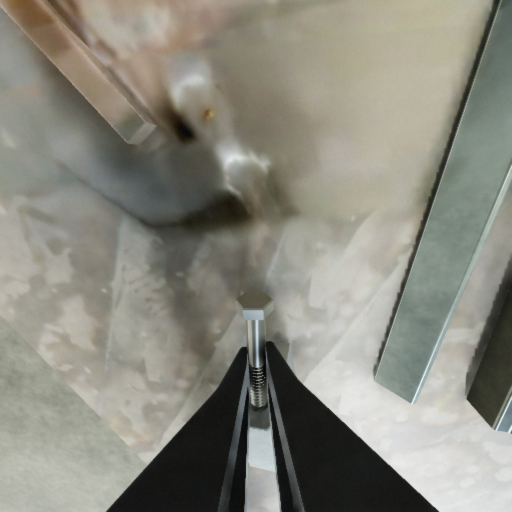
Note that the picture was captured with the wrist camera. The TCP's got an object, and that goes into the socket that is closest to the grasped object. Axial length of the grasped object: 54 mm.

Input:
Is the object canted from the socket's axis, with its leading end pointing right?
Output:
No

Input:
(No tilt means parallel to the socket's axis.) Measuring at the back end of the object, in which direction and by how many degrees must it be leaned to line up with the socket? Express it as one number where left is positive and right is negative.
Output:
+9°

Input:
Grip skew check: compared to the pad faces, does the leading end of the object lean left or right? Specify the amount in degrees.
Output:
0°

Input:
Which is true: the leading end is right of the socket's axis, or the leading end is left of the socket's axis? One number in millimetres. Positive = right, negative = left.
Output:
0.0

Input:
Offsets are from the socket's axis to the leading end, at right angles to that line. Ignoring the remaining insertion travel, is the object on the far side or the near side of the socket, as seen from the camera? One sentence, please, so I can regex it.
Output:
It is on the near side.

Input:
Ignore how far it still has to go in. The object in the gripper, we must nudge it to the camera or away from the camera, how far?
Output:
Away from the camera, 2.1 mm.

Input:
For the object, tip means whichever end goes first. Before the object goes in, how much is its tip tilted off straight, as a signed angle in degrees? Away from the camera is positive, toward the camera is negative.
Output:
+4°

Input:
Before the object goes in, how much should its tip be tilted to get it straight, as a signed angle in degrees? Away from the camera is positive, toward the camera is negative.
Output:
-4°
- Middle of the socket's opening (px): (259, 401)
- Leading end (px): (259, 400)
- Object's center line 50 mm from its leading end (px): (254, 308)
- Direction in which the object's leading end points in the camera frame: [0.04, 0.93, 0.37]
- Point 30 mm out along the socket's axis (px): (245, 351)
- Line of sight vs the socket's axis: 41°
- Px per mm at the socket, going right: 2.1
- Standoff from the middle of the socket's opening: 3.0 mm
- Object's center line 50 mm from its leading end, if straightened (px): (233, 308)
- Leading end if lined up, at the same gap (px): (258, 396)
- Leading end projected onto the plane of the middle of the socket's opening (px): (260, 405)
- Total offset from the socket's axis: 2.1 mm
